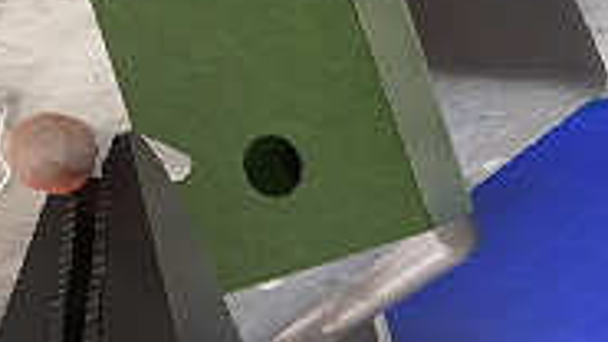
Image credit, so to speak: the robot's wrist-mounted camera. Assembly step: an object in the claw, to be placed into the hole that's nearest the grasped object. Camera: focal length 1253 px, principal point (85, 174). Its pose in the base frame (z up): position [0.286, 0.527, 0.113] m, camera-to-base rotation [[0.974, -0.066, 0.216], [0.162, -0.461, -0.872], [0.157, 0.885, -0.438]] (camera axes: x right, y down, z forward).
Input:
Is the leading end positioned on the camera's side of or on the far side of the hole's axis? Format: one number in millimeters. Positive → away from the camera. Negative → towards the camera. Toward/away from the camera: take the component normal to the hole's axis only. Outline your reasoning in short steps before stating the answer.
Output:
Leading end at (178, 168), hole at (272, 166)
Gap along the axis ≈ 20.3 mm
Pushed straight in, it lands at (242, 163)
Its miss has a component of 29.1 px away from the camera
Scale that way ≈ 9.17 px/mm
Offset = 29.1 / 9.17 = 3.2 mm
=> 3.2

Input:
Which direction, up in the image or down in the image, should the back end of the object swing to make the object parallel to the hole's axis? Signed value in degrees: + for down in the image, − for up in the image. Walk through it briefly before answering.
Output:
Leading end at (178, 168)
20 mm back along its center line: (79, 151)
If it were straight, that would be at (91, 176)
The difference has a component of 26.0 px up in the image
At about 12.98 px/mm, that's 26.0 / 12.98 = 2.0 mm
Its back end leans asin(2.0 / 20) = 6° that way, so its leading end points down in the image
=> 6

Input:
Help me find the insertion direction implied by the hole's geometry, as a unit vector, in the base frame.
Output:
[0.59, -0.72, -0.37]

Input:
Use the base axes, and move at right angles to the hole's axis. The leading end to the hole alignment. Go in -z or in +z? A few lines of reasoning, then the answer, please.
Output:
Move down in the image ≈ 0.6 mm, along [0.02, -0.44, 0.90]
Move away from the camera ≈ -3.2 mm, along [-0.81, -0.54, -0.25]
z: 0.6 × 0.9 + -3.2 × -0.25 = 1.3 mm
=> +z

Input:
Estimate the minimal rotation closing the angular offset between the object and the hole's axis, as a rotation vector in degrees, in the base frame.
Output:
[5, 4, -1]

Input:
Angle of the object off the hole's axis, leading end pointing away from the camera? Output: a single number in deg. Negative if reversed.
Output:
-2

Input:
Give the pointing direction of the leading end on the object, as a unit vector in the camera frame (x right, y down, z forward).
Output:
[0.45, 0.06, 0.89]
